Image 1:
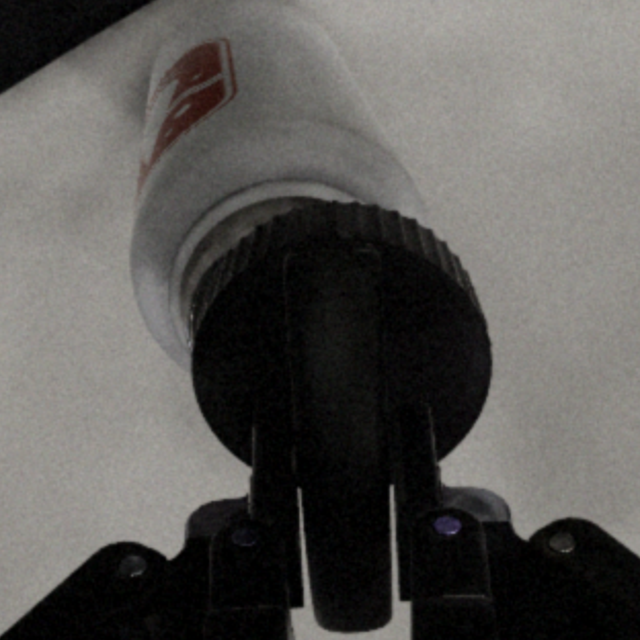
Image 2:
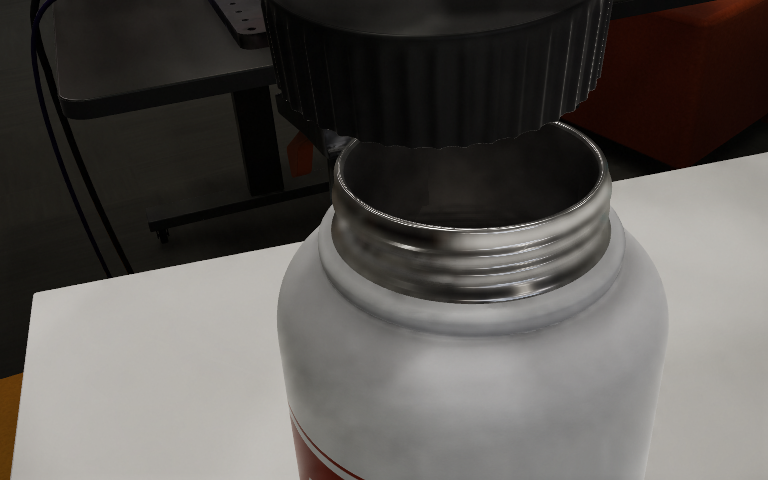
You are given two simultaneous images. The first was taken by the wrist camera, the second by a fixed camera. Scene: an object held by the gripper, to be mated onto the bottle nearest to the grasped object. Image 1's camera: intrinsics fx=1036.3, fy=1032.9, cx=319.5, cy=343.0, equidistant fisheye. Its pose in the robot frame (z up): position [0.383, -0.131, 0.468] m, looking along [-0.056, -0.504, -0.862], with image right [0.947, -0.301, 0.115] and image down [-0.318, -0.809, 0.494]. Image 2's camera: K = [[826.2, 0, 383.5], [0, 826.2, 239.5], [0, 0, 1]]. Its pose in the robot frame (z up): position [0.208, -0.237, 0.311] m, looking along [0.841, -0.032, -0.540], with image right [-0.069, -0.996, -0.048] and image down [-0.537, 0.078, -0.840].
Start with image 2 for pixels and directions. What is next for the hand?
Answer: Swing the object's back end 7° away from the viewer, pivoting on its leading end. Shift the object 0.007 m to the right and 0.011 m toward the viewer. Then push it straight on.
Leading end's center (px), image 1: (340, 327)
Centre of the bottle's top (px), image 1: (295, 325)
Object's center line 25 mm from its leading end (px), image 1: (342, 383)
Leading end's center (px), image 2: (436, 61)
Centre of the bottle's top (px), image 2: (469, 159)
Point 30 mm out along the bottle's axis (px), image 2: (470, 19)
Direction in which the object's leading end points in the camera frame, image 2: [0.06, 0.77, 0.64]
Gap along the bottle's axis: 0.018 m
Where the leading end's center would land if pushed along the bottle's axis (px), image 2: (437, 137)
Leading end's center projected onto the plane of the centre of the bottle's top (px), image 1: (331, 294)
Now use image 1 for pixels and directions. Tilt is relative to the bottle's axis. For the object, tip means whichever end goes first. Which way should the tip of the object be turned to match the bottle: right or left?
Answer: Left
